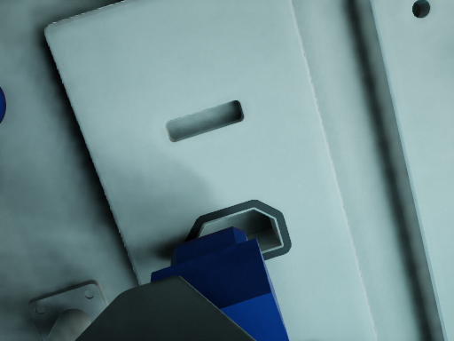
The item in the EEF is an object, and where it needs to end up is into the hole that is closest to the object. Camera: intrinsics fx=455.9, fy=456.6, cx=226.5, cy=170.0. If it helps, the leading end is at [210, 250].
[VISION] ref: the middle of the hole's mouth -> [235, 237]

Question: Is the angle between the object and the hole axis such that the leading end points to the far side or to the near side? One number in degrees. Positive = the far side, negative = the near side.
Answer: -11.4

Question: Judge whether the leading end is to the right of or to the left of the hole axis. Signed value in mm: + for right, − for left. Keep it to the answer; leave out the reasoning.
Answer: -6.0

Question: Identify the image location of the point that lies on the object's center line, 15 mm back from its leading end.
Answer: [215, 295]

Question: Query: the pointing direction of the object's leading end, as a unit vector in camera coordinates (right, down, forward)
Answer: [-0.09, -0.40, 0.91]

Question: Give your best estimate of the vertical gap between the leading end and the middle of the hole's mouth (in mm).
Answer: 4.5 mm

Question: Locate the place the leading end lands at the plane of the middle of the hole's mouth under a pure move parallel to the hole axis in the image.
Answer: [209, 242]

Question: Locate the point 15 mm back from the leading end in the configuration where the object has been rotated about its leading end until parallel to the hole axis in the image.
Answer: [213, 281]

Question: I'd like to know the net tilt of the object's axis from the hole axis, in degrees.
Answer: 11.4 degrees
